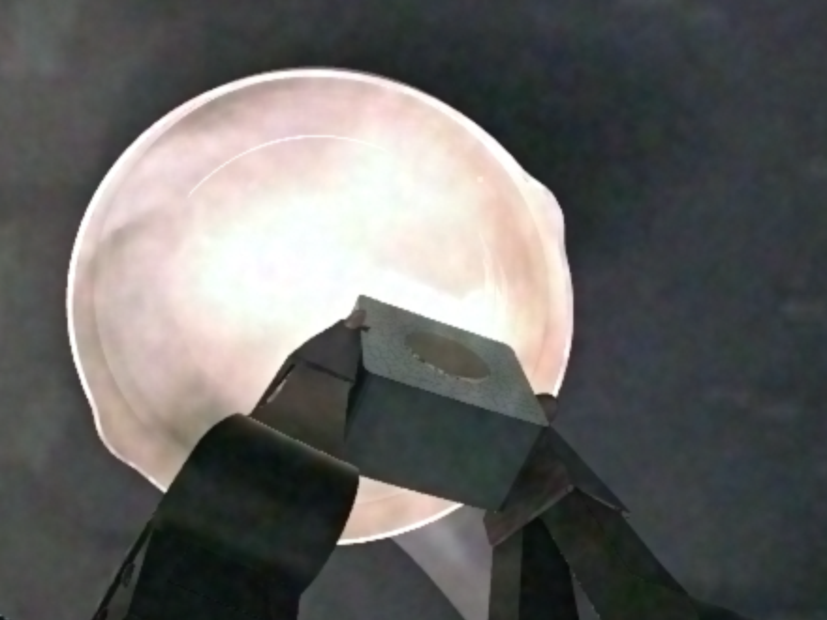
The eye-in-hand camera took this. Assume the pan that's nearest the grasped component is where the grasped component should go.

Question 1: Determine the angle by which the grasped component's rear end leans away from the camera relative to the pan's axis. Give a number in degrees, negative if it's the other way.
+3

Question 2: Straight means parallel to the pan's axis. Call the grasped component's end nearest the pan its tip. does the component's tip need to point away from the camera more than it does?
yes

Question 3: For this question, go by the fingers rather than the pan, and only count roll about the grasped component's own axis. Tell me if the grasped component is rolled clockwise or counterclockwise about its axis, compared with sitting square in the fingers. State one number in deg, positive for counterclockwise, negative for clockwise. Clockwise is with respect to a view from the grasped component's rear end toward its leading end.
+9

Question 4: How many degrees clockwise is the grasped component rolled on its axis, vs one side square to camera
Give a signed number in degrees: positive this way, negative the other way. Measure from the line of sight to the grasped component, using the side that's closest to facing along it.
+33

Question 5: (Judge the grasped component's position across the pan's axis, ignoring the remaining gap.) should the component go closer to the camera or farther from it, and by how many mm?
closer to the camera, 7.6 mm

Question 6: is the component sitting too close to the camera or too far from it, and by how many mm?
too far from the camera, 7.6 mm

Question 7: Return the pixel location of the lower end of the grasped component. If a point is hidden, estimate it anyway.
(418, 360)

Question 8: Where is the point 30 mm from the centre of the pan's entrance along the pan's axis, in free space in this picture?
(309, 385)

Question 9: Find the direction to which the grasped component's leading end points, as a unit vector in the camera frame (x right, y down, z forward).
[-0.19, -0.27, 0.94]

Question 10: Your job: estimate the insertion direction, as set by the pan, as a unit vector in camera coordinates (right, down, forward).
[-0.19, -0.23, 0.96]

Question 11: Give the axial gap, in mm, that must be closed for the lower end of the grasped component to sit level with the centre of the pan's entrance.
4.2 mm

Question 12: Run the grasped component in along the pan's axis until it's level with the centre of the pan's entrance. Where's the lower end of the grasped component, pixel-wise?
(417, 353)

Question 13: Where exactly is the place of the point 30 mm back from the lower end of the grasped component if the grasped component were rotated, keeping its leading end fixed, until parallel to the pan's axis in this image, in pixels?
(432, 423)

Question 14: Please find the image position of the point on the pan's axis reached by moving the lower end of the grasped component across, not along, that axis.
(313, 335)
